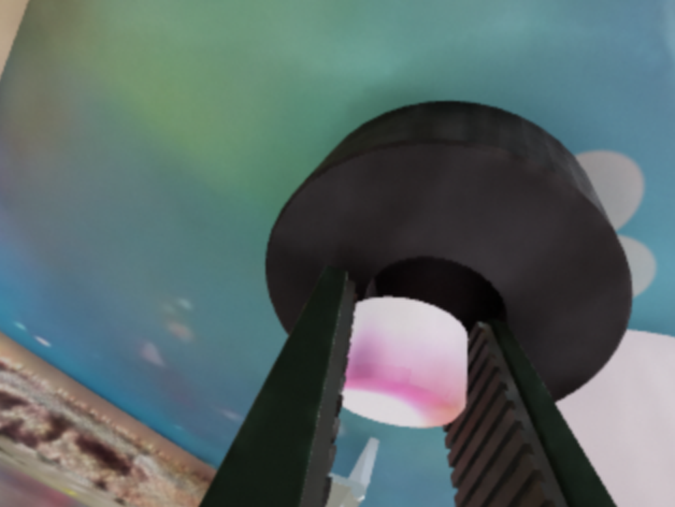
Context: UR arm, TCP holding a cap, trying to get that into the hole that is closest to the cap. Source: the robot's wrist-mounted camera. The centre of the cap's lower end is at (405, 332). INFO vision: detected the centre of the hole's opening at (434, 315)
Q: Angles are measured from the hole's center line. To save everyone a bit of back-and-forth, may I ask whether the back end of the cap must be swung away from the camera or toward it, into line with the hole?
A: Toward
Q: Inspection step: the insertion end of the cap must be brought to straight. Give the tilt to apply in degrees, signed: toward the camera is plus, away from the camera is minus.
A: -15°
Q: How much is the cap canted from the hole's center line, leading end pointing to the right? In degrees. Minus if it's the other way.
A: -4
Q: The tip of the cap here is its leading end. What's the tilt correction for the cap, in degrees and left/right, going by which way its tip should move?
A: 4° right
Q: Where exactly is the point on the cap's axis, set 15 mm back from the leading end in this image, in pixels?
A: (394, 401)
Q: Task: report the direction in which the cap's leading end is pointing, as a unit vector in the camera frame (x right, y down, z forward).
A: [0.14, -0.76, 0.64]
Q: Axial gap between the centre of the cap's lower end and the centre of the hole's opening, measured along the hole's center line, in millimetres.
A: 6 mm
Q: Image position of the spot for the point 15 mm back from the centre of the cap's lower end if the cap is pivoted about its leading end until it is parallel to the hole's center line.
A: (391, 390)
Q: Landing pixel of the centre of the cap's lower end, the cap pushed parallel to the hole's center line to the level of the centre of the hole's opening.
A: (410, 312)
